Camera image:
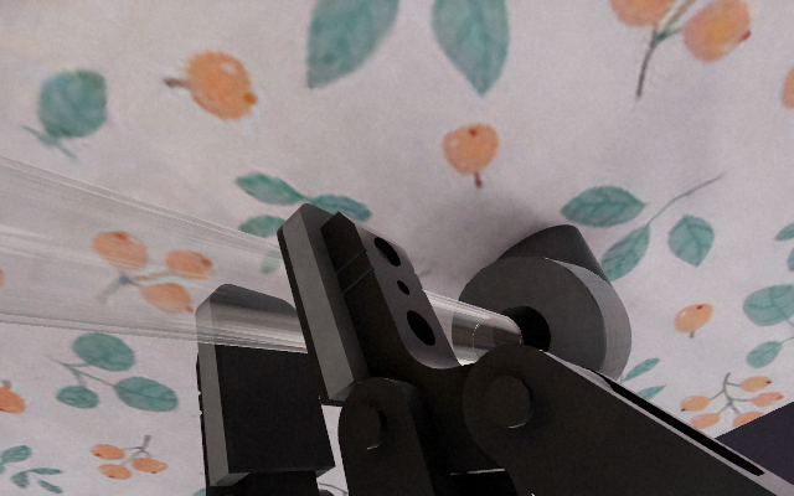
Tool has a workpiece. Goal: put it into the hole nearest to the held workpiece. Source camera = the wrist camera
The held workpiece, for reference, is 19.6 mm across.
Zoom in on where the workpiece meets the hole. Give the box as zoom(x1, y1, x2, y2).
zoom(420, 270, 570, 420)
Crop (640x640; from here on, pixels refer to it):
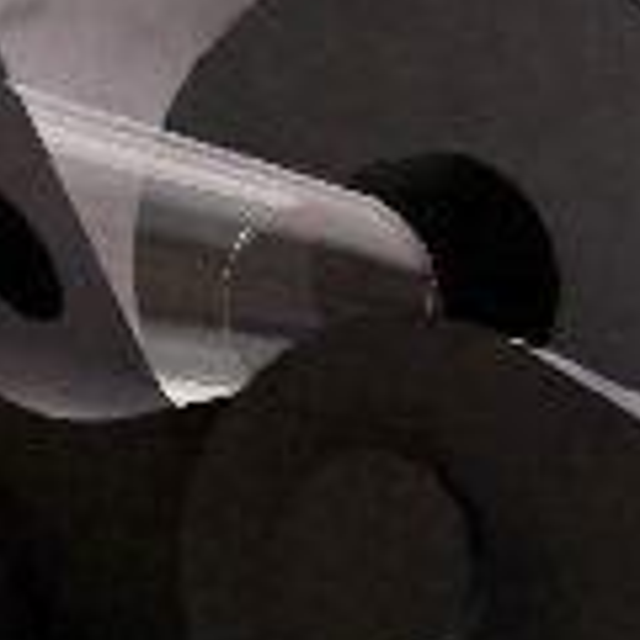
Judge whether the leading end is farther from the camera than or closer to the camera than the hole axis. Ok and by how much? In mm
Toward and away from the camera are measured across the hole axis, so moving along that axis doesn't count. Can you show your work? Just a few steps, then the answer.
Leading end at (325, 308), hole at (429, 278)
Gap along the axis ≈ 8.5 mm
Pushed straight in, it lands at (370, 303)
Its miss has a component of 62.9 px farther from the camera
Scale that way ≈ 11.15 px/mm
Offset = 62.9 / 11.15 = 5.6 mm
Final answer: 5.6 mm farther
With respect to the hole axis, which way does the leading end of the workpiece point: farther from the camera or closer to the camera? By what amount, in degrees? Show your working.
Leading end at (325, 308)
30 mm back along its center line: (144, 271)
If it were straight, that would be at (135, 331)
The difference has a component of 14.4 px closer to the camera
At about 12.33 px/mm, that's 14.4 / 12.33 = 1.2 mm
Its back end leans asin(1.2 / 30) = 2° that way, so its leading end points farther from the camera
Final answer: 2 degrees farther
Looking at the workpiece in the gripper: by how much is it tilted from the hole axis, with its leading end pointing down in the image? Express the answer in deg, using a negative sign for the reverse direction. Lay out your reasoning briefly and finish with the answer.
Leading end at (325, 308)
30 mm back along its center line: (144, 271)
If it were straight, that would be at (135, 331)
The difference has a component of 58.9 px up in the image
At about 14.49 px/mm, that's 58.9 / 14.49 = 4.1 mm
Its back end leans asin(4.1 / 30) = 8° that way, so its leading end points down in the image
Final answer: 8
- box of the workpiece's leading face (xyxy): [217, 188, 441, 431]
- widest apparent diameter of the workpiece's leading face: 243 px
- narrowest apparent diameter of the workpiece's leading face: 223 px
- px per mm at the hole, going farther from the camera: 11.4
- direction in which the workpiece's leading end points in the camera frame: [0.58, 0.24, 0.78]
